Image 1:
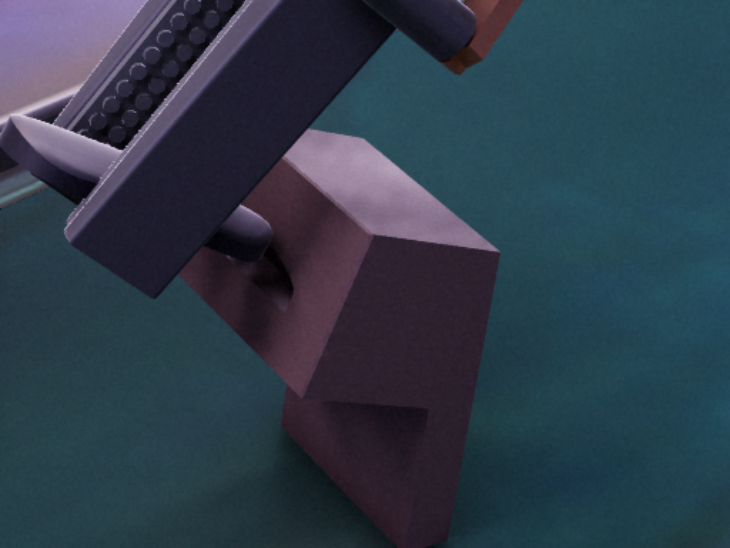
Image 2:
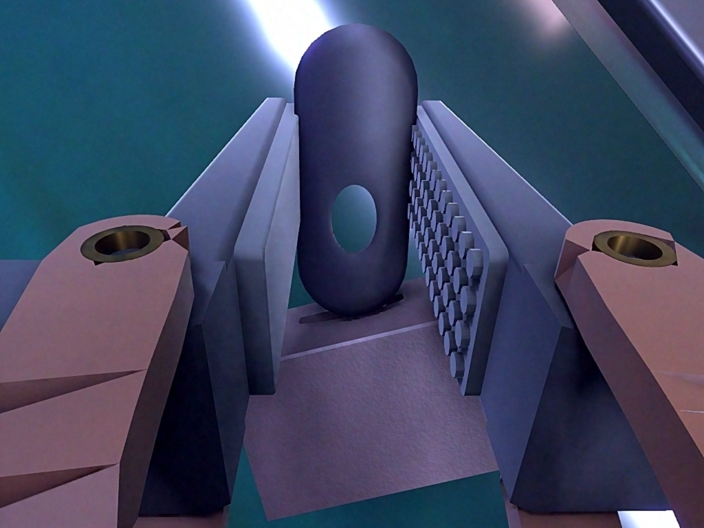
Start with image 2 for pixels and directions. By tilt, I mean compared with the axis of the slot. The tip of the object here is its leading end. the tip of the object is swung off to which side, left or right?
left

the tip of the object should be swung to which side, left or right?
right

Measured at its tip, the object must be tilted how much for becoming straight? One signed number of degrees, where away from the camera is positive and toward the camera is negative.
-9°

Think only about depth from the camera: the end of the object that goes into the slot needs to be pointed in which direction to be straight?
Toward the camera

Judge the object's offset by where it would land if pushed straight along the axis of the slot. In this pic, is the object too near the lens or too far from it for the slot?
Too near

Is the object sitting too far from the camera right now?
No

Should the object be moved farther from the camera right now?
Yes
